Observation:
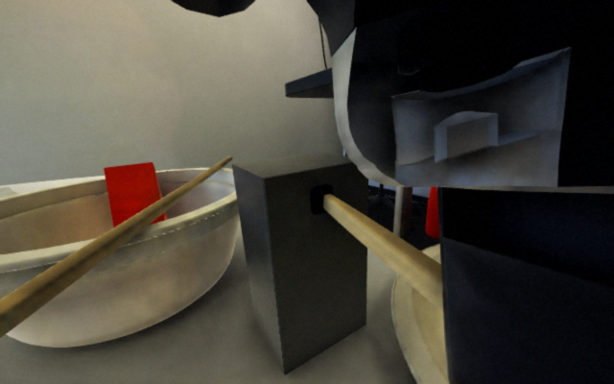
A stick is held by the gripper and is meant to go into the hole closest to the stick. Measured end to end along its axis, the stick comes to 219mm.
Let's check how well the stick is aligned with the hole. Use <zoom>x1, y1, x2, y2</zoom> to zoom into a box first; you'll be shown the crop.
<zoom>280, 140, 400, 260</zoom>
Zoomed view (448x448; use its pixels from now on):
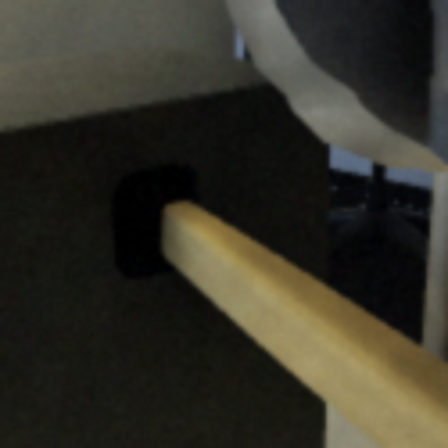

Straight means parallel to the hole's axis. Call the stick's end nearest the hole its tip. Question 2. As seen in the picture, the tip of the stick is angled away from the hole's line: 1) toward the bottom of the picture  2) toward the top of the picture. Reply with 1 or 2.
2

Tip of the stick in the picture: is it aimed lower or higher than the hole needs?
higher

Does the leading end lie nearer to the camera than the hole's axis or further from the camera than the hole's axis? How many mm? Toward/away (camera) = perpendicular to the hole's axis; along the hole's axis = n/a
0.4 mm nearer

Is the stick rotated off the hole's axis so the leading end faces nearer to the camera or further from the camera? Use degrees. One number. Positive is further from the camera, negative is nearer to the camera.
+12
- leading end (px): [177, 229]
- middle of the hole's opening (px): [157, 220]
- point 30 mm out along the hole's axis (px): [416, 329]
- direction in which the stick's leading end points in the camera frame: [-0.29, -0.24, 0.93]
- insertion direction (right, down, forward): [-0.52, -0.21, 0.83]
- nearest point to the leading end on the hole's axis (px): [180, 230]
